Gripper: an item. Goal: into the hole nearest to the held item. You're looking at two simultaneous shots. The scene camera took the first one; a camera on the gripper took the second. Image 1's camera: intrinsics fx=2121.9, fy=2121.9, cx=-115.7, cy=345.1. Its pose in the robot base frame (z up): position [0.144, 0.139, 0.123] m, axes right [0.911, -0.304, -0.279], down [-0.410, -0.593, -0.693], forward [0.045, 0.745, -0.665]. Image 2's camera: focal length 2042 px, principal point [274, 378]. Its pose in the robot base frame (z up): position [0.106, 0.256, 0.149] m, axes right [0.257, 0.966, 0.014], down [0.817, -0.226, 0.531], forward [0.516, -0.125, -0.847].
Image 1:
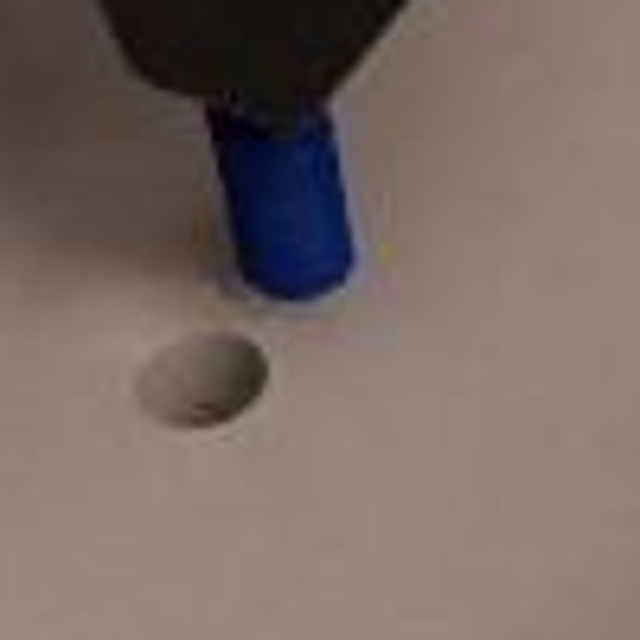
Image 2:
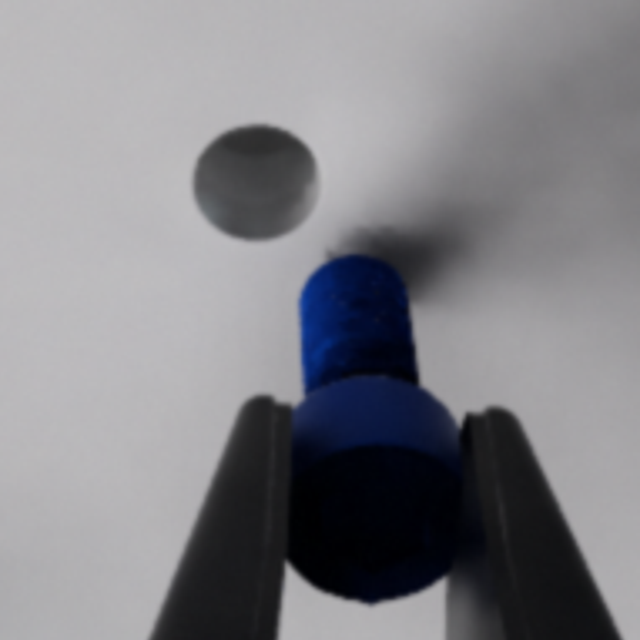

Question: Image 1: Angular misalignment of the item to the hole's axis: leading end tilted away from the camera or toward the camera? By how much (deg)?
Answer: 0°

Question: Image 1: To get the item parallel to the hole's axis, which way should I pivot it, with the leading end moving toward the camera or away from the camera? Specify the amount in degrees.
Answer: 0°

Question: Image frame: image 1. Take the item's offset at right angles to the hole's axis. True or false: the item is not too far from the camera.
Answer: False
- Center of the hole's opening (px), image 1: [199, 378]
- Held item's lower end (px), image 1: [297, 264]
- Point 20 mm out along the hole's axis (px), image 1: [142, 159]
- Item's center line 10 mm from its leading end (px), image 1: [276, 157]
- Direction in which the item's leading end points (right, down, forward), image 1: [0.27, 0.69, 0.67]
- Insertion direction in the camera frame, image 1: [0.28, 0.69, 0.67]
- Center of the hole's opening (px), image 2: [257, 184]
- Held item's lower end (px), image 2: [353, 298]
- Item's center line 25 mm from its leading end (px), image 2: [372, 499]
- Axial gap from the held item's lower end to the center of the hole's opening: 1.6 mm
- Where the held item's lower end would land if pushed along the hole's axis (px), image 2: [352, 287]
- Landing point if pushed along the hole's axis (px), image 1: [301, 281]

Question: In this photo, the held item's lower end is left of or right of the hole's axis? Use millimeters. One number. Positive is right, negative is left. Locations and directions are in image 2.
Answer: 6.4

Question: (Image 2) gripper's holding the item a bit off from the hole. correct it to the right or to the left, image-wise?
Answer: to the left
